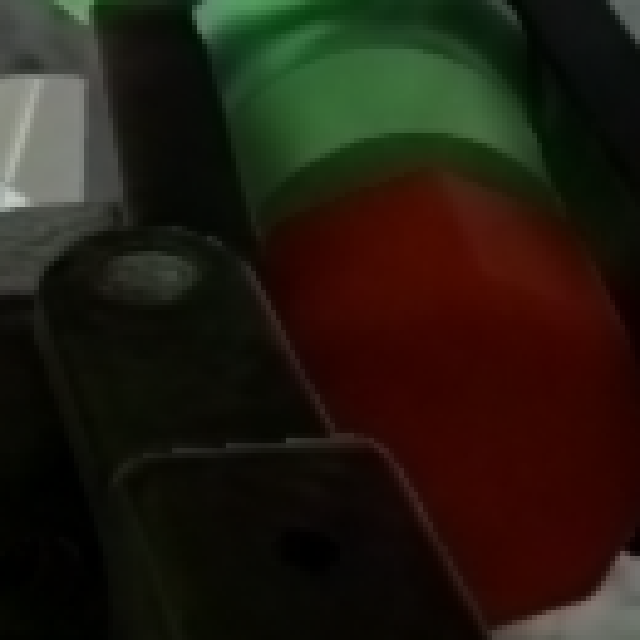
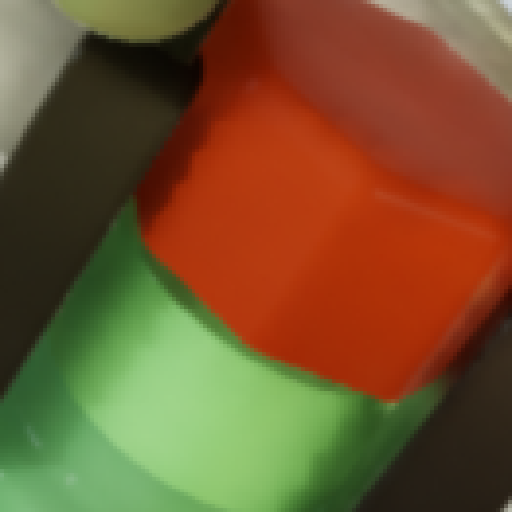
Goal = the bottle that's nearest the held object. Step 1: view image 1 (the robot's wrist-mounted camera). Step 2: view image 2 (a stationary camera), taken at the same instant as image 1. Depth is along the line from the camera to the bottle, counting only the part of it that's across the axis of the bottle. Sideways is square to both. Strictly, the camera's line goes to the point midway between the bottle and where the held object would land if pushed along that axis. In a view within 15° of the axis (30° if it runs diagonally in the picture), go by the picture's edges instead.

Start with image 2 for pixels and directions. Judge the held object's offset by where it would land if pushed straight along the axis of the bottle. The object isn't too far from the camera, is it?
No, it isn't.
